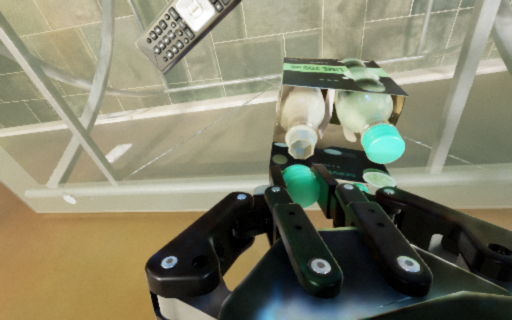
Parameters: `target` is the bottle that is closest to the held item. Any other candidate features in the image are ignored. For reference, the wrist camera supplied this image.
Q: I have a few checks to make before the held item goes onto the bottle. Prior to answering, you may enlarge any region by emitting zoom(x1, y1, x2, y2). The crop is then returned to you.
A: zoom(240, 110, 340, 210)
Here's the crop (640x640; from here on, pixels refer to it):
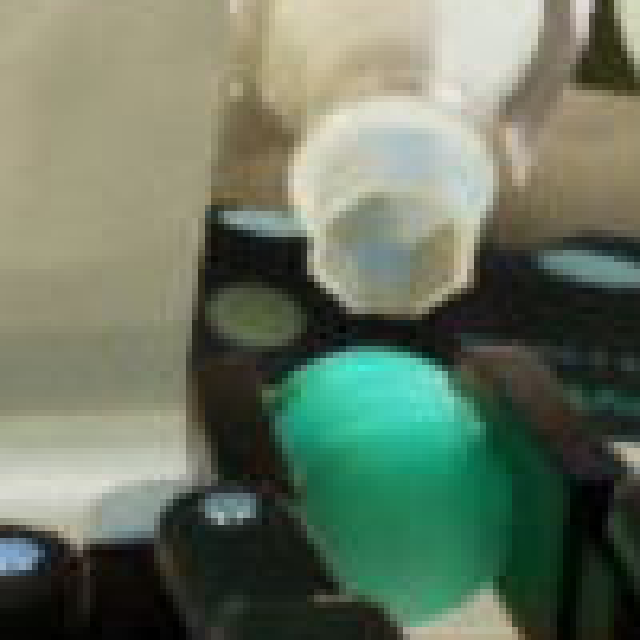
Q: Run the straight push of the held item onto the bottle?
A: Not yet. Tilt the held item's back end 11° left and 14° away from the camera, pivoting on its leading end. Move the held item 3.7 mm right and 7.5 mm toward the camera. Then push it straight on.
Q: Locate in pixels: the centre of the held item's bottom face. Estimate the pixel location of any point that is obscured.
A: (361,452)
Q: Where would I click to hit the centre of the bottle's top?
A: (392,251)
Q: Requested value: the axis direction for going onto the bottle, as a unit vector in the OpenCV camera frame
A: [0.14, -0.61, 0.78]
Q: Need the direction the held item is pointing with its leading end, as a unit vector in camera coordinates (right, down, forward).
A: [-0.02, -0.39, 0.92]
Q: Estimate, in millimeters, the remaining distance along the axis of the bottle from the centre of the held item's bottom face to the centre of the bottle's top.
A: 28.1 mm
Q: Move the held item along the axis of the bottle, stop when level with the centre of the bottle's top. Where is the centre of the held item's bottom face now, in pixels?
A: (362,300)
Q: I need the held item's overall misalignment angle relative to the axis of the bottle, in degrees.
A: 17
